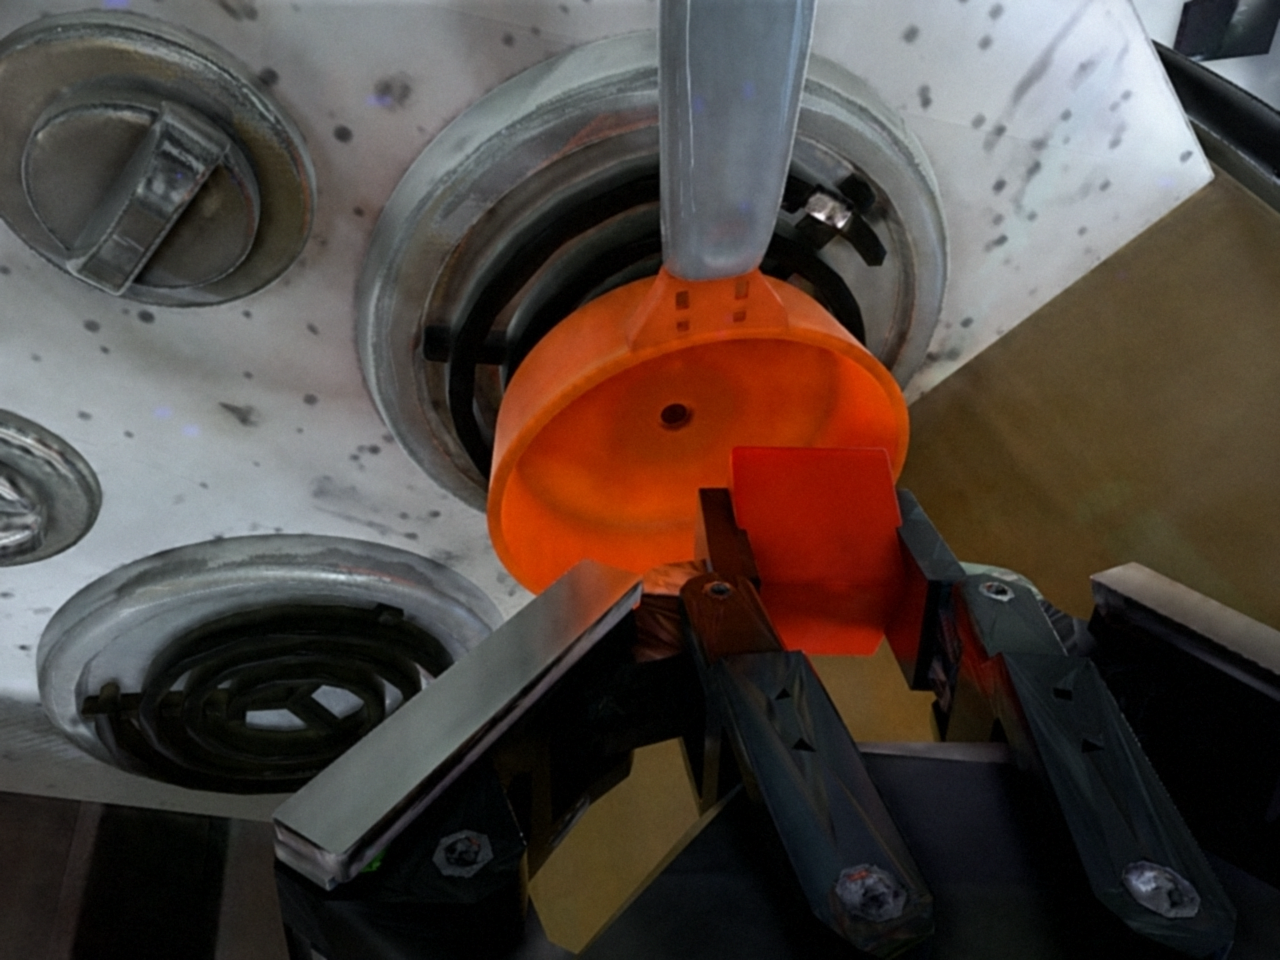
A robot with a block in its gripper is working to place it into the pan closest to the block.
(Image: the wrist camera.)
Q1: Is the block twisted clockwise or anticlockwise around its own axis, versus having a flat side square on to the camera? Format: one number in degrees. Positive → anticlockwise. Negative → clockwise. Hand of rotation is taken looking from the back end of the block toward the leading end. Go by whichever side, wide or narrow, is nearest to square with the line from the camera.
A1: -14
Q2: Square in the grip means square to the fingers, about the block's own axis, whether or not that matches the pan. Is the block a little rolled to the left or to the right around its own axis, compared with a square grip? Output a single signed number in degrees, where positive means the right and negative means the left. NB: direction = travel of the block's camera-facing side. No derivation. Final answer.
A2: 0
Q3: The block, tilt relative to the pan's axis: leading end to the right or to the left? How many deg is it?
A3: 14 deg right
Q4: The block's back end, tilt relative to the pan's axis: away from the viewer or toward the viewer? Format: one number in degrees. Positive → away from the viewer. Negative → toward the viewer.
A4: 1
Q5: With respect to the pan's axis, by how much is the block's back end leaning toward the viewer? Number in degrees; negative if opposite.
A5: -1
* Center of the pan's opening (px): (704,496)
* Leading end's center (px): (796,489)
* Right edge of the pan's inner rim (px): (897,421)
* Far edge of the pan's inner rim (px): (749,592)
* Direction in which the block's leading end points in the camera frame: [0.01, -0.81, 0.59]
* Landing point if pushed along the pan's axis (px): (787,468)
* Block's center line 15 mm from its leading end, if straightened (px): (822,547)
